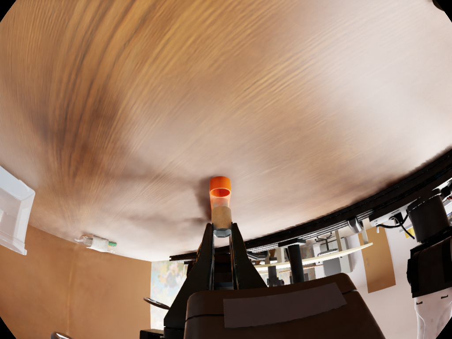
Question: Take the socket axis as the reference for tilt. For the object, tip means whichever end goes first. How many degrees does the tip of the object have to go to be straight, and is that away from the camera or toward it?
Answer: 14.3°, toward the camera
